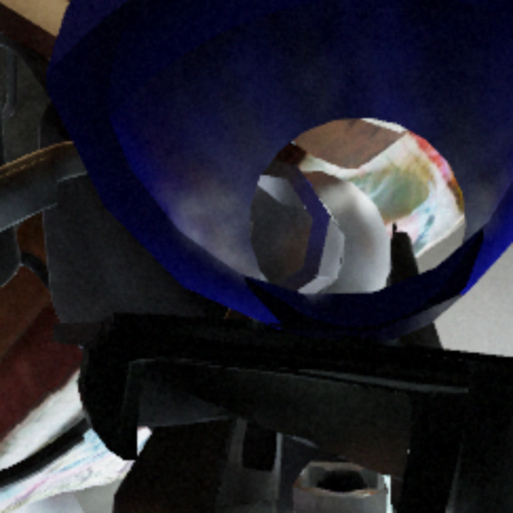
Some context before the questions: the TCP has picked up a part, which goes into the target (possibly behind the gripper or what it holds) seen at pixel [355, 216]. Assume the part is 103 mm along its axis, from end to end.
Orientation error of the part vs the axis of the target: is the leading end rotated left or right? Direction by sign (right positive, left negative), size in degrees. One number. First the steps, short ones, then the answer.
Leading end at (251, 231)
50 mm back along its center line: (321, 259)
If it were straight, that would be at (321, 300)
The difference has a component of 0.2 px left
At about 5.42 px/mm, that's 0.2 / 5.42 = 0.0 mm
Its back end leans asin(0.0 / 50) = 0° that way
Answer: 0

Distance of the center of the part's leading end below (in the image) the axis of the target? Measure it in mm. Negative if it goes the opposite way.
-1.1

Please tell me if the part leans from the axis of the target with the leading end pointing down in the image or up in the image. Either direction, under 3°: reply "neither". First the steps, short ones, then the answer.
Leading end at (251, 231)
50 mm back along its center line: (321, 259)
If it were straight, that would be at (321, 300)
The difference has a component of 40.7 px up in the image
At about 5.39 px/mm, that's 40.7 / 5.39 = 7.6 mm
Its back end leans asin(7.6 / 50) = 9° that way, so its leading end points down in the image
Answer: down

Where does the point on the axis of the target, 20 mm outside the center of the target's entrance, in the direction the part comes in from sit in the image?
(366, 268)

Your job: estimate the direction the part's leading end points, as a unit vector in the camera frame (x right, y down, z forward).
[-0.12, -0.07, -0.99]

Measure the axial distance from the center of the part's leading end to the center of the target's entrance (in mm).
7.2 mm
